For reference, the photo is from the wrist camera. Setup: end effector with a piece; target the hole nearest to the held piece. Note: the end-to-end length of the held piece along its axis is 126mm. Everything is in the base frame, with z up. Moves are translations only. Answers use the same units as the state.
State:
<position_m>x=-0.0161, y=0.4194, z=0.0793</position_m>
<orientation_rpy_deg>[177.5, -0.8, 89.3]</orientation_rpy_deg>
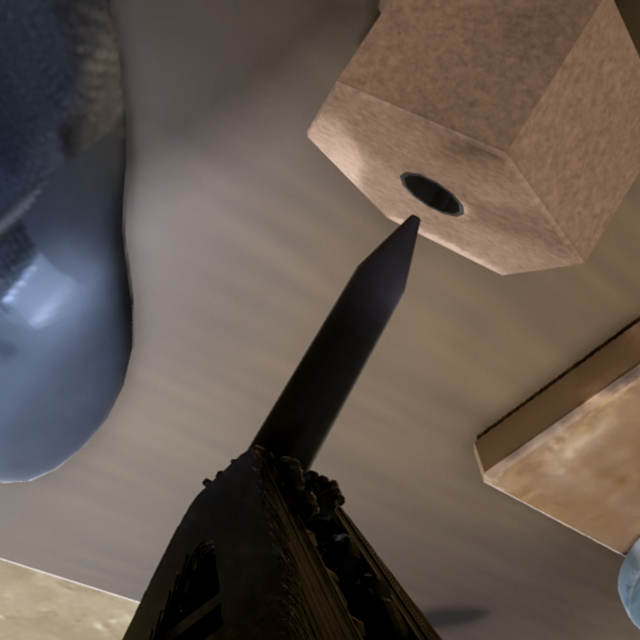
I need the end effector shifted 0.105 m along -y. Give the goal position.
x=-0.0161, y=0.3144, z=0.0793
